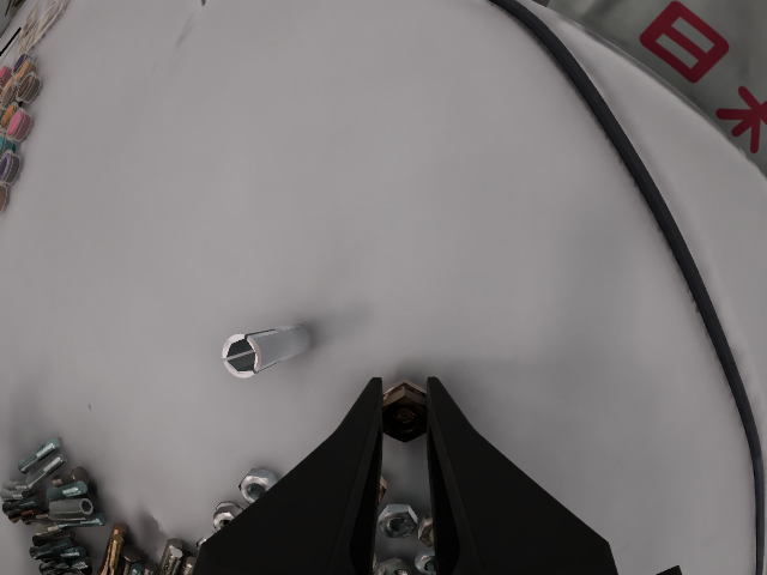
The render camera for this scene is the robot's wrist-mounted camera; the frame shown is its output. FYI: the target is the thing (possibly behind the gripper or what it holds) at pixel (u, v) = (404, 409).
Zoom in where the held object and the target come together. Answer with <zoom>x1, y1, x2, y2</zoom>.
<zoom>350, 330, 470, 450</zoom>
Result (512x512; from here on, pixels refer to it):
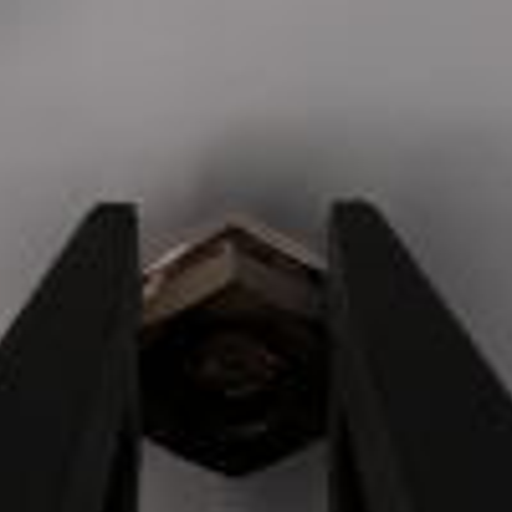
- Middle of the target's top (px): (234, 337)
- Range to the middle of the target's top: 12.0 cm
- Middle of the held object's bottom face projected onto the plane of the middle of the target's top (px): (233, 342)
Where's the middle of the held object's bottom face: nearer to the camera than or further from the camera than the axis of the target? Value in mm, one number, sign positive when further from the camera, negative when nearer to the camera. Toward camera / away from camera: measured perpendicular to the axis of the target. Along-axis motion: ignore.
0.4
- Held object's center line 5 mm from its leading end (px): (234, 374)
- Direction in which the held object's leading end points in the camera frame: [0.05, -0.08, 1.00]
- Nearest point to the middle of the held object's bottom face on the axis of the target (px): (234, 341)
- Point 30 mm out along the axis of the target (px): (238, 482)
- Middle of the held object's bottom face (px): (233, 347)
